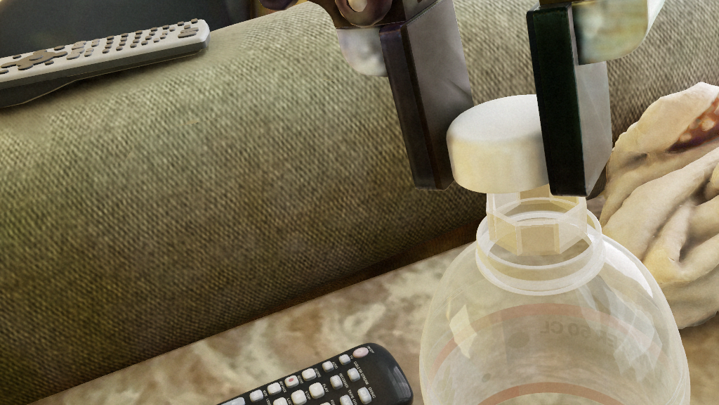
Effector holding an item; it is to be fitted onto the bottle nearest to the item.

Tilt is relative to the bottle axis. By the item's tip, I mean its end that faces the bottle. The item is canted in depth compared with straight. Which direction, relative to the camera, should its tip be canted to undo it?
Away from the camera
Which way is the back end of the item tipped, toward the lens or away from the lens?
Away from the lens
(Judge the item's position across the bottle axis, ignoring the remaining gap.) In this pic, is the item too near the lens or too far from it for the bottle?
Too far
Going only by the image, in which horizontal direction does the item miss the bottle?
Leftward
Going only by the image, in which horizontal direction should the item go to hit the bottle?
Rightward
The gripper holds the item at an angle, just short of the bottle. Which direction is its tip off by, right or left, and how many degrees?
Right, 4 degrees
